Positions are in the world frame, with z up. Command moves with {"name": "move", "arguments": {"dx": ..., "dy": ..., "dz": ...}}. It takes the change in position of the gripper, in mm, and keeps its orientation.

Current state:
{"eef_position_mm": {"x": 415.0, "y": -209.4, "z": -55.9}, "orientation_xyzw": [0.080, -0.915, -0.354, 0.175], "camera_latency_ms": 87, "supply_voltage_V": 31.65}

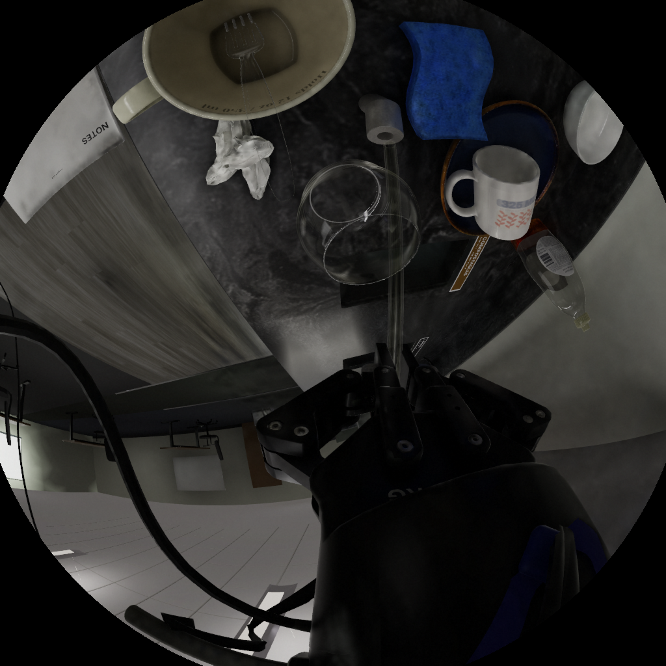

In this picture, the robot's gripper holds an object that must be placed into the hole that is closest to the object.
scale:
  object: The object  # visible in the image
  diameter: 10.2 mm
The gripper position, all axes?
{"x": 415.0, "y": -209.4, "z": -55.9}
